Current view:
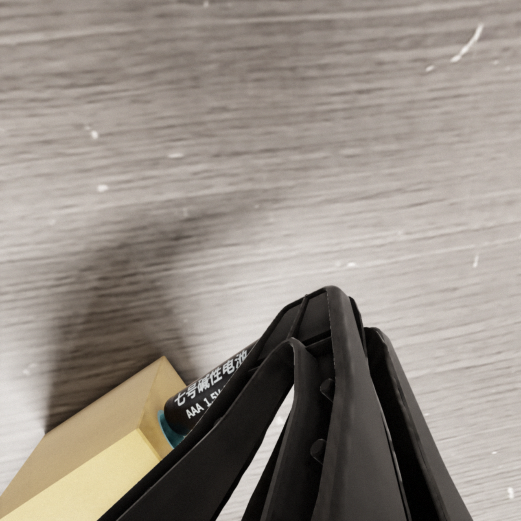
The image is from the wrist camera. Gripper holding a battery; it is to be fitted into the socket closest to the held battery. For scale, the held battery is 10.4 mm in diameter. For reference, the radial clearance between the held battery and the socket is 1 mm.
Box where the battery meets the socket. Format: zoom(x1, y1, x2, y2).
zoom(120, 350, 260, 490)
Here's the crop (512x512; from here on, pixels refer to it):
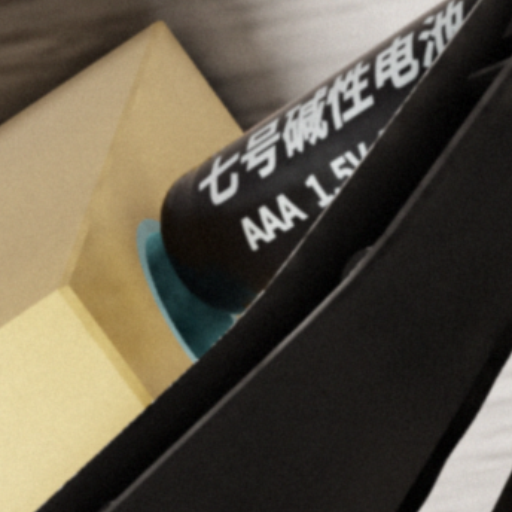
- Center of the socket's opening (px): (198, 311)
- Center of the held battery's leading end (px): (213, 246)
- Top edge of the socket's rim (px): (151, 232)
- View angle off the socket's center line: 73.1°
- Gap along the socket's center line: 3 mm
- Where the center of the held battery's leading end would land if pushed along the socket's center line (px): (175, 271)
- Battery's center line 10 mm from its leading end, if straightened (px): (335, 165)
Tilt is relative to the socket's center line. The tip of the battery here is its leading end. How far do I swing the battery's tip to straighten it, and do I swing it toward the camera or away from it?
26.3°, toward the camera
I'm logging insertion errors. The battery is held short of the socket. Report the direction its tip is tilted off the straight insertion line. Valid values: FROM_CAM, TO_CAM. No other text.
FROM_CAM
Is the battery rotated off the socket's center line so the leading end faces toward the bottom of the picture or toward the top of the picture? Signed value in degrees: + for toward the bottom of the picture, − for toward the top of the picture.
-1.0
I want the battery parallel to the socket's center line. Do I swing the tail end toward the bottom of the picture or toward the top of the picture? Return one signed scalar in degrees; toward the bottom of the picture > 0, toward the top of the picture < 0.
-1.0
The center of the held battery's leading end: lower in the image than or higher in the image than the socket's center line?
Higher
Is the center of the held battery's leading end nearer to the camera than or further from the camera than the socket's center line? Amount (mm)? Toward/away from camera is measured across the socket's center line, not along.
0 mm
